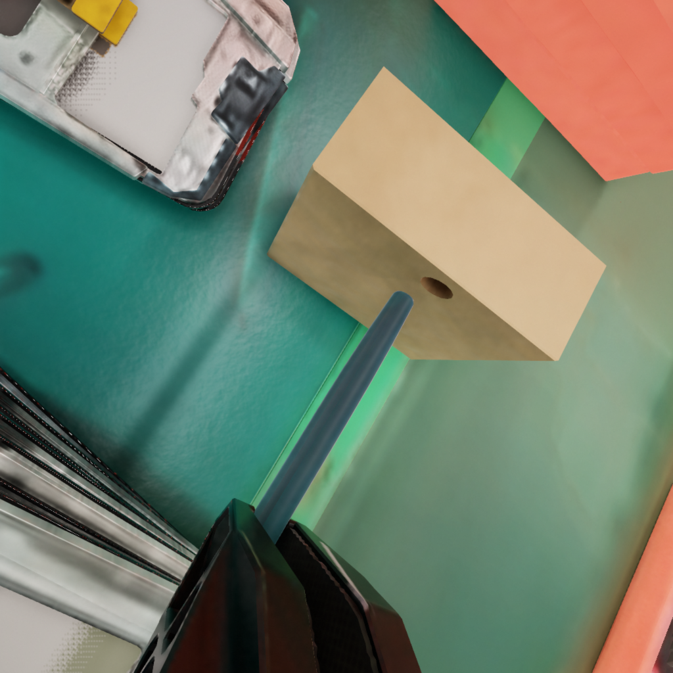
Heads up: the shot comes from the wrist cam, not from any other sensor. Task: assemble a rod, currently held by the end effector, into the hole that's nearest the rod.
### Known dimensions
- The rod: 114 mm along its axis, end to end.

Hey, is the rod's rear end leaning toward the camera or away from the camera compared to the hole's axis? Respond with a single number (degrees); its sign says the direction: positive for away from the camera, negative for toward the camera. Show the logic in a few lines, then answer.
If it were straight, the rod would be seen about 69° from end-on
It's seen about 69° from end-on
Its rear end leans 69 - 69 = 0°
Final answer: 0
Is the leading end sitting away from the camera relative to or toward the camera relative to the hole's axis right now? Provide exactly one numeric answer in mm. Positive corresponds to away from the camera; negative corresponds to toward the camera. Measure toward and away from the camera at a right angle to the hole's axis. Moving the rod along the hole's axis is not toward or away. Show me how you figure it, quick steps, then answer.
Leading end at [405, 295], hole at [436, 288]
Gap along the axis ≈ 7.0 mm
Pushed straight in, it lands at [421, 270]
Its miss has a component of 8.2 px toward the camera
Scale that way ≈ 1.84 px/mm
Offset = 8.2 / 1.84 = 4.5 mm
Final answer: -4.5
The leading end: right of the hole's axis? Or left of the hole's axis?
Left
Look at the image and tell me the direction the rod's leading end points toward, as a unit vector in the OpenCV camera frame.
[0.52, -0.83, 0.20]
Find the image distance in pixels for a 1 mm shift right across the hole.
4.3
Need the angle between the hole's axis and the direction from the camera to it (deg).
66
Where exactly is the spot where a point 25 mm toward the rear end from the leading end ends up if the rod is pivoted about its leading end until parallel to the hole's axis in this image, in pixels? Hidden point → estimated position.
[346, 390]
